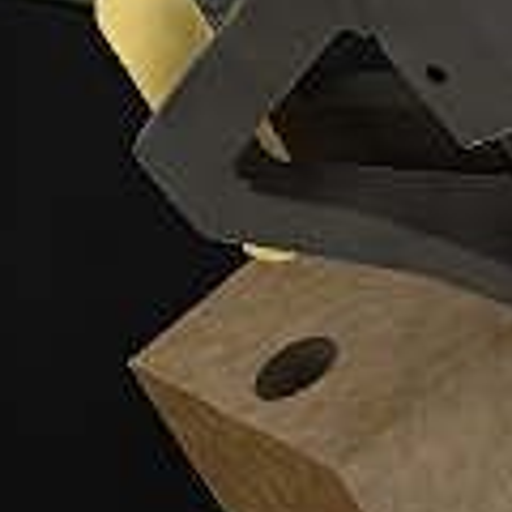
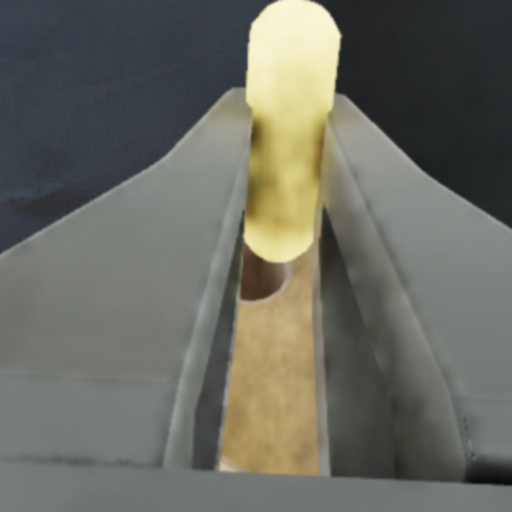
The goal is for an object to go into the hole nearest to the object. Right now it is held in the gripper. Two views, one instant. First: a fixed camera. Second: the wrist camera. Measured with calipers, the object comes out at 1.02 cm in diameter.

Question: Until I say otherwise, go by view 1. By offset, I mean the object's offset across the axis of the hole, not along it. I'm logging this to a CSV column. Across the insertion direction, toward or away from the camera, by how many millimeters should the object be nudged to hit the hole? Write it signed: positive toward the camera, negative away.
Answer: -2.4
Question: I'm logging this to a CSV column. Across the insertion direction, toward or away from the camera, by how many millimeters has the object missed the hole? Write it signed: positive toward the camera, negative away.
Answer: 2.4
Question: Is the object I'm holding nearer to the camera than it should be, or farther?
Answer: It's nearer than it should be.
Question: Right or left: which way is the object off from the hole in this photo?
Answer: It's off to the right.
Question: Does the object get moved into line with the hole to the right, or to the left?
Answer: left
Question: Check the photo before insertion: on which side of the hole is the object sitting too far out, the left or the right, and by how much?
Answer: The right, 7.3 mm
